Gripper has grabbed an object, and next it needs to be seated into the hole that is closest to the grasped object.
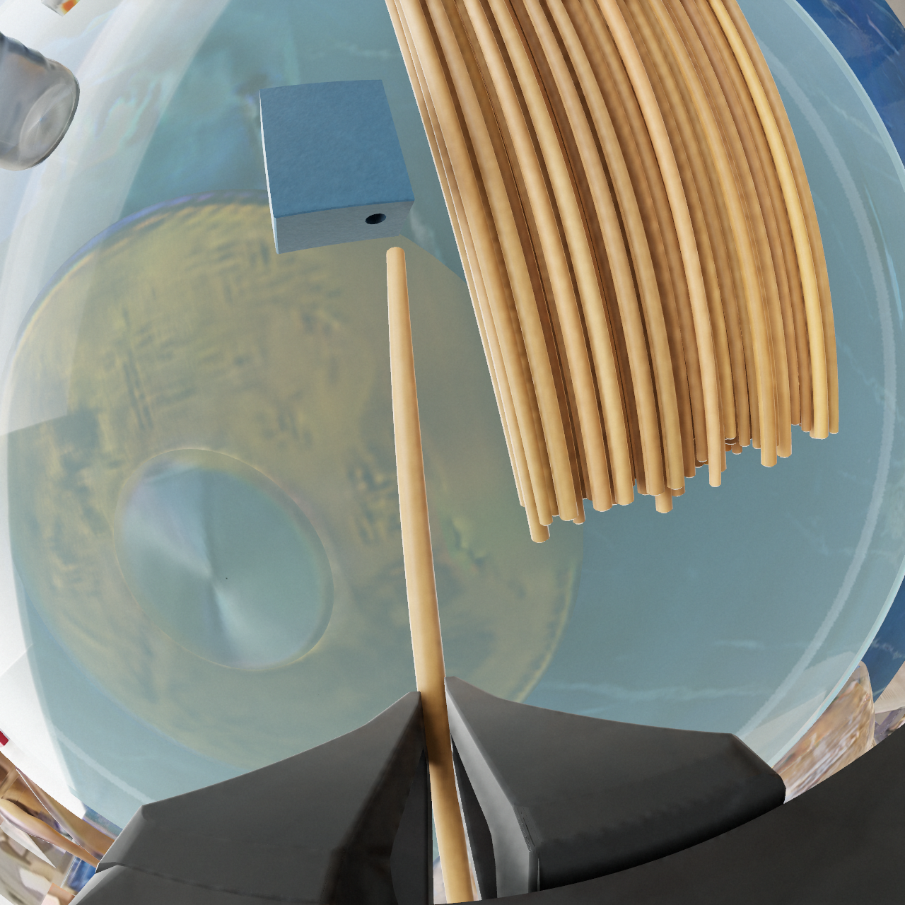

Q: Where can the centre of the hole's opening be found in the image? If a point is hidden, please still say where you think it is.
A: x=375, y=219
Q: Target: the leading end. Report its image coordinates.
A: x=395, y=250
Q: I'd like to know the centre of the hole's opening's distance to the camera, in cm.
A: 14.7 cm
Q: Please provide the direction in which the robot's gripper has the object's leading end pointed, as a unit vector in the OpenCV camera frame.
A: [-0.10, -0.96, 0.26]
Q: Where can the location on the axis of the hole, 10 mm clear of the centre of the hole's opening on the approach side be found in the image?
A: x=382, y=246
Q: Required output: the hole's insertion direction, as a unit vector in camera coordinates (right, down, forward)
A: [-0.24, -0.97, -0.04]
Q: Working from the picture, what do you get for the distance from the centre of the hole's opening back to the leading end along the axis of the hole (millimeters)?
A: 14.7
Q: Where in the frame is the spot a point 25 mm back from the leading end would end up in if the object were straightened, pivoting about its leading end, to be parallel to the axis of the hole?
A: x=414, y=330
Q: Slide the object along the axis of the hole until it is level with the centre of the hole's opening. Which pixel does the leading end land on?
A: x=385, y=208
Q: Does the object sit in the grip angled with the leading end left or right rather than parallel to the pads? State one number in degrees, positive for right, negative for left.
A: -0.5
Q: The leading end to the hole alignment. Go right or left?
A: Left
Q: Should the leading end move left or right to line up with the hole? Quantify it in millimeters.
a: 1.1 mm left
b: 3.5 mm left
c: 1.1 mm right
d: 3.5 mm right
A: b
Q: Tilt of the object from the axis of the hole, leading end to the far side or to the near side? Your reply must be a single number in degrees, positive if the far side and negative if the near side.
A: 17.0
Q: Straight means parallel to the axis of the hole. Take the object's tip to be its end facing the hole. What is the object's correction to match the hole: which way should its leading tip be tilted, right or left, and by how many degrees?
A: Left, 8.1 degrees
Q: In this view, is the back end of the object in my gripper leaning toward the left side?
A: Yes
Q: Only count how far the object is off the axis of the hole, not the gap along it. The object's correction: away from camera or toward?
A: Away from the camera.
